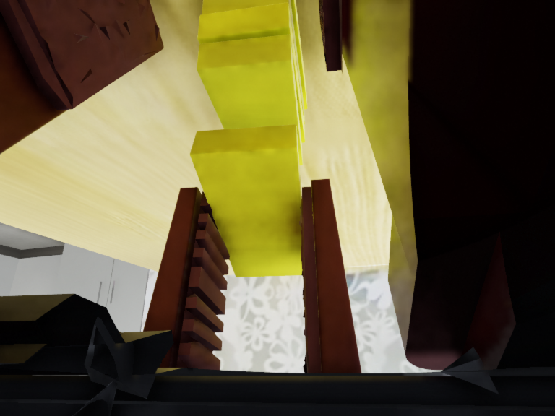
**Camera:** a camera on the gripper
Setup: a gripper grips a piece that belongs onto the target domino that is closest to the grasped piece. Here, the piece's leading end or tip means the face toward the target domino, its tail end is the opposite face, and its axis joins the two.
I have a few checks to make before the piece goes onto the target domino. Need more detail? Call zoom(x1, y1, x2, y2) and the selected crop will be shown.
zoom(70, 0, 390, 320)
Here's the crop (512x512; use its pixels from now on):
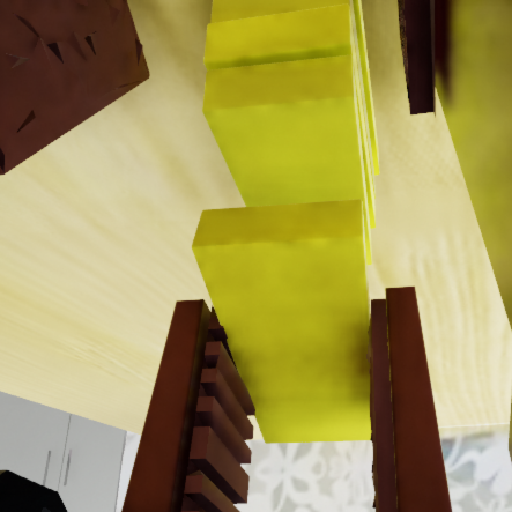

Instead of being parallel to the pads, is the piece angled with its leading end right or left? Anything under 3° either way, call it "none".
none

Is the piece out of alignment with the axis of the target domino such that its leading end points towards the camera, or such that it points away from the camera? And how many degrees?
Away, 20°

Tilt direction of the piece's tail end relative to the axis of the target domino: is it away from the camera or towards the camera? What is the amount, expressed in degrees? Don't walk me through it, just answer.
Towards, 20°

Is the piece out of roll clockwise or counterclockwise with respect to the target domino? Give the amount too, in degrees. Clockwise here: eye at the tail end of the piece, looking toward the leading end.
Clockwise, 1°

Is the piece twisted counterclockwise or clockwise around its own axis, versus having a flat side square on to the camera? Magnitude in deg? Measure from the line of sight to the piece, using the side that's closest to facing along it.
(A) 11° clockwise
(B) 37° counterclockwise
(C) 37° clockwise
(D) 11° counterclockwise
D

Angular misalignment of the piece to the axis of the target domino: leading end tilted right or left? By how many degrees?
Right, 3°

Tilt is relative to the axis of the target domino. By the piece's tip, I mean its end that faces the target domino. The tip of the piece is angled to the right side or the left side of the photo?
It is angled to the right side.

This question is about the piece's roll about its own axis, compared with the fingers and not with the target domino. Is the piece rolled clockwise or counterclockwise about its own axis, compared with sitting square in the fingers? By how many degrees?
Clockwise, 1°

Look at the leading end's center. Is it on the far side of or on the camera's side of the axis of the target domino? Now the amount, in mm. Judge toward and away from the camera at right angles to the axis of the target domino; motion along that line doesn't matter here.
Far side, 1 mm

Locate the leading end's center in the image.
[305, 325]

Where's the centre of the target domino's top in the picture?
[305, 205]

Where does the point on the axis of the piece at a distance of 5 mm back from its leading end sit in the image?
[303, 350]

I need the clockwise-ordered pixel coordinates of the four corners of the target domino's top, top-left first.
[199, 111], [355, 95], [373, 265], [274, 272]

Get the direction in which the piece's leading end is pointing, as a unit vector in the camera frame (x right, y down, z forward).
[0.03, -0.75, 0.66]

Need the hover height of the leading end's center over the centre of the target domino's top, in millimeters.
22 mm

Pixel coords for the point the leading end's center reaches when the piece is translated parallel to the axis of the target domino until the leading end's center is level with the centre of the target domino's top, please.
[306, 206]
